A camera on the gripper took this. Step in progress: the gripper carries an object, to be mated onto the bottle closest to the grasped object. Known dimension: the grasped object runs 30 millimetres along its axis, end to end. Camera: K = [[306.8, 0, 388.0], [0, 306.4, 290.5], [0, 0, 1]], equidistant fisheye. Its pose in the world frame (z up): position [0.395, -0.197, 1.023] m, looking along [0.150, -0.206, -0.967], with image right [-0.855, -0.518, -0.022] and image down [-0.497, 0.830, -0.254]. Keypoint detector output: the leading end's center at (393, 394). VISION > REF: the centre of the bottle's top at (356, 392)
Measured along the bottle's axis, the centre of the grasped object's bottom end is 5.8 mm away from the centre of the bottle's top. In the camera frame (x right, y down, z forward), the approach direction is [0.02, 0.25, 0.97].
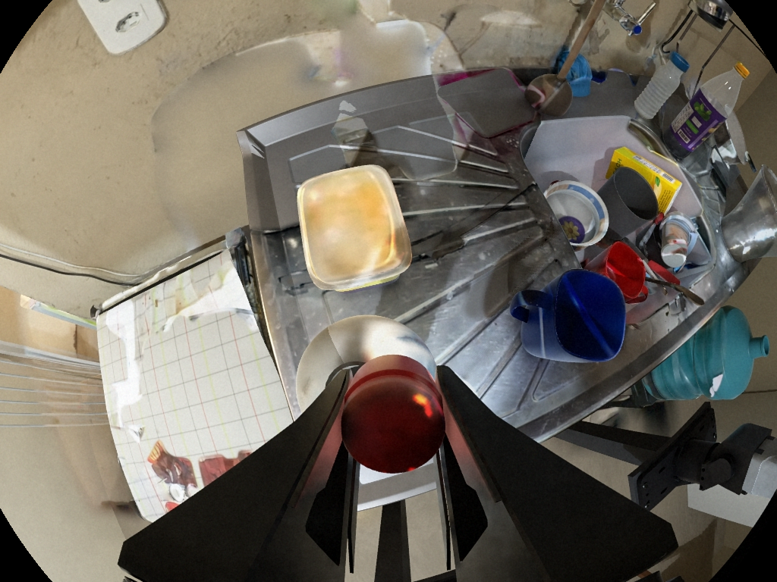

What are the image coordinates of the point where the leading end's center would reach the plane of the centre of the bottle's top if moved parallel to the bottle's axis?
(393, 393)
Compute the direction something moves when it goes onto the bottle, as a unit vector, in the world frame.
[0.00, 0.00, -1.00]
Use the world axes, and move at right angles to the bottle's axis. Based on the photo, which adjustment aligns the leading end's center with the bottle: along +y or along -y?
+y
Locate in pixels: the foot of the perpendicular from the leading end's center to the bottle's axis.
(353, 394)
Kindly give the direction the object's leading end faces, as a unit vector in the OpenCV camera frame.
[0.01, 0.02, 1.00]
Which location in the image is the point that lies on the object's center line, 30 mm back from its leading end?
(393, 434)
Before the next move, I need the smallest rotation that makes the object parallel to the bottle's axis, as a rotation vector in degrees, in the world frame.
[12, 8, 0]
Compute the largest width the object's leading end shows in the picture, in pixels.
85 px
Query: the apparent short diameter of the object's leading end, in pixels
79 px
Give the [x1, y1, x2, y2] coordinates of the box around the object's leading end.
[350, 353, 435, 432]
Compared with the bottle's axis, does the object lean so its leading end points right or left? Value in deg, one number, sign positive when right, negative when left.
-1
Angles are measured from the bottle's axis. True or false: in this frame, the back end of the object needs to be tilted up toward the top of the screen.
True
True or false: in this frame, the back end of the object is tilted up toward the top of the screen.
False
